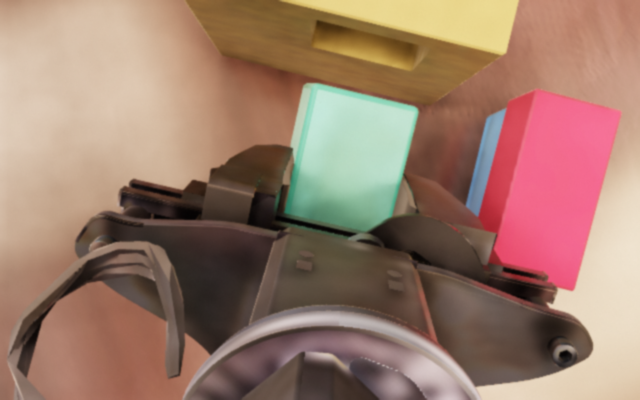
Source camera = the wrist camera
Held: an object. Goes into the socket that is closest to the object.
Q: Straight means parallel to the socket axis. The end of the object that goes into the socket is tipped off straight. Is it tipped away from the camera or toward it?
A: toward
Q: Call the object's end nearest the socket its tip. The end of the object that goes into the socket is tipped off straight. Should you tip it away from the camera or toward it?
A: away
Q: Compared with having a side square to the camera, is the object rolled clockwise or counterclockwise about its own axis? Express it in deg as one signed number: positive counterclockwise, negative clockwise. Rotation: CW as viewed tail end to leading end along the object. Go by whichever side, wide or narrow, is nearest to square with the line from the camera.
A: -11
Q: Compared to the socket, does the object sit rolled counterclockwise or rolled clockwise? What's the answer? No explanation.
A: clockwise
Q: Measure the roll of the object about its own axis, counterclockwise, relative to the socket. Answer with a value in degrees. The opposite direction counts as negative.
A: -8
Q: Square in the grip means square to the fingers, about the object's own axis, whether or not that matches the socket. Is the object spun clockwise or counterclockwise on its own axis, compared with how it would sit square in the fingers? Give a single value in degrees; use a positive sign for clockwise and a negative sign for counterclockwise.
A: +8
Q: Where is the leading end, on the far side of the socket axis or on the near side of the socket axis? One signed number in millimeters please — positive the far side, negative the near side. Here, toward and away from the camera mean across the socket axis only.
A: -5.6
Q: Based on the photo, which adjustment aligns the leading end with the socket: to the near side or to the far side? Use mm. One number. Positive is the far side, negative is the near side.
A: +5.6
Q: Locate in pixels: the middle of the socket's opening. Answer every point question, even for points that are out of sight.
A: [366, 47]
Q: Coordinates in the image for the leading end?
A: [358, 93]
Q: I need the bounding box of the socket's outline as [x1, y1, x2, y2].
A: [310, 18, 432, 71]
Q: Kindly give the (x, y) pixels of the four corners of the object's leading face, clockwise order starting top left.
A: [303, 81], [313, 82], [421, 107], [395, 103]
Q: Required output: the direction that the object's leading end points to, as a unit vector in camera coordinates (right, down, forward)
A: [0.23, -0.96, -0.17]
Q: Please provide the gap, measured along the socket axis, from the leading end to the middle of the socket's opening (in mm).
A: 14.7
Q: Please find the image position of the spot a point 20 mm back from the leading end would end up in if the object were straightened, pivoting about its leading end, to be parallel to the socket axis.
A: [342, 161]
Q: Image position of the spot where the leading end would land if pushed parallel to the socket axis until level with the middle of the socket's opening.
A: [370, 43]
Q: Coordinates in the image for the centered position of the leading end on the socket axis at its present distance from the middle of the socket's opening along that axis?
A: [354, 95]
